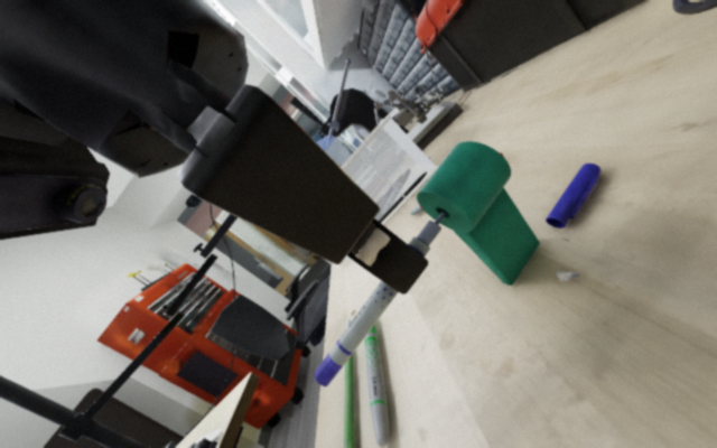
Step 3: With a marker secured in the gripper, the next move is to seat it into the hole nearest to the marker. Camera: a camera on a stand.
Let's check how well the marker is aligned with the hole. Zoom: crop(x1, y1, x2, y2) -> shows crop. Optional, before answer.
crop(390, 170, 510, 290)
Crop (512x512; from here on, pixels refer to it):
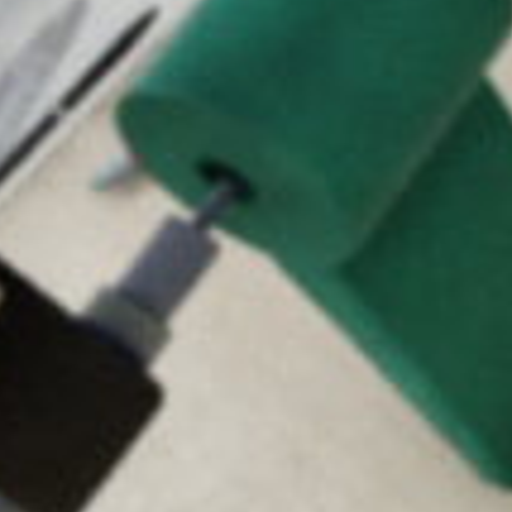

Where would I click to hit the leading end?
[232, 181]

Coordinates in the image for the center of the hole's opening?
[226, 182]

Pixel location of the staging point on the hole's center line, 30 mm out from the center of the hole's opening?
[90, 363]

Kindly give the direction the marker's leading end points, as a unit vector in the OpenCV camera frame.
[0.60, -0.80, 0.01]

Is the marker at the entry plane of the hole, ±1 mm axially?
Yes

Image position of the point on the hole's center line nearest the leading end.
[226, 182]

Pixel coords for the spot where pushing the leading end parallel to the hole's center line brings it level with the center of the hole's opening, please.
[232, 181]

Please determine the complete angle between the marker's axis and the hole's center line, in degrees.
7.6

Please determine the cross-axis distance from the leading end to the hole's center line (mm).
1.5
